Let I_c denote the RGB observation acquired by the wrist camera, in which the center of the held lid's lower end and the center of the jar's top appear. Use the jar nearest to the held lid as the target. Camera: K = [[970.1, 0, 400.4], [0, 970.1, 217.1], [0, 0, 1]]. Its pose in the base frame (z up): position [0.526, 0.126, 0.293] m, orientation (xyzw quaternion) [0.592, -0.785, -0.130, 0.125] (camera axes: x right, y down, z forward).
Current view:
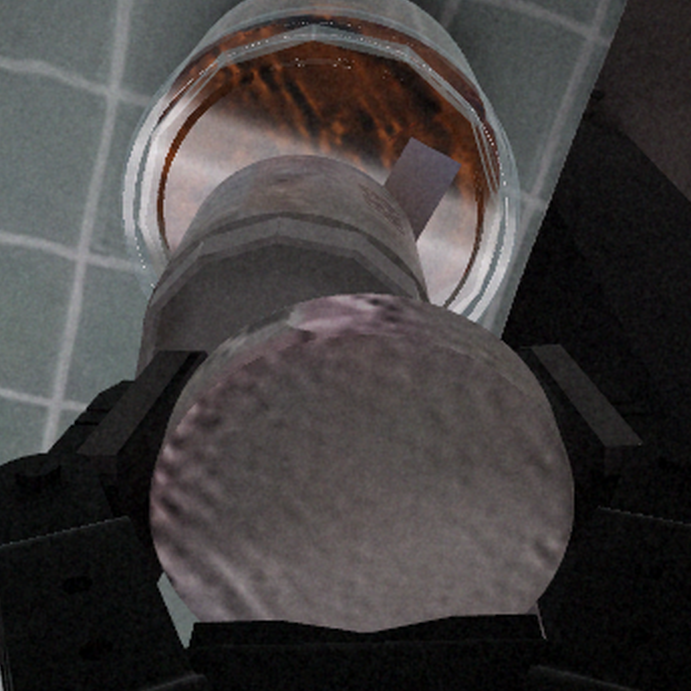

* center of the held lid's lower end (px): x=363, y=470
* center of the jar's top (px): x=287, y=375
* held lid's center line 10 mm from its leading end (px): x=364, y=517
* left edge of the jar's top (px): x=133, y=367
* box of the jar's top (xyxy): [137, 237, 435, 498]
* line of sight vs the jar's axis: 30°
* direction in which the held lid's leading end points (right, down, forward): [-0.04, -0.37, 0.93]
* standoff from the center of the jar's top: 25.1 mm
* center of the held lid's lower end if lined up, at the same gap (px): x=274, y=467
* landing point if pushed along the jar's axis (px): x=362, y=378
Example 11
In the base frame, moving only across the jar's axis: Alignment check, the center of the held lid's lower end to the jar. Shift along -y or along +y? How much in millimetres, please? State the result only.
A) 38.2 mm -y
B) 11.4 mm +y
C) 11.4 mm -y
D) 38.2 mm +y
B
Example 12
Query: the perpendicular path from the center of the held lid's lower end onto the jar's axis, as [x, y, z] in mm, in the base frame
[4.1, 11.4, 0.0]
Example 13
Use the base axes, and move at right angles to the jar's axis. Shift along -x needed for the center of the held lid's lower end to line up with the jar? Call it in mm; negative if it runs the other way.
-4.1
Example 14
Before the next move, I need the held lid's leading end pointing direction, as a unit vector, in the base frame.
[0.02, 0.00, -1.00]
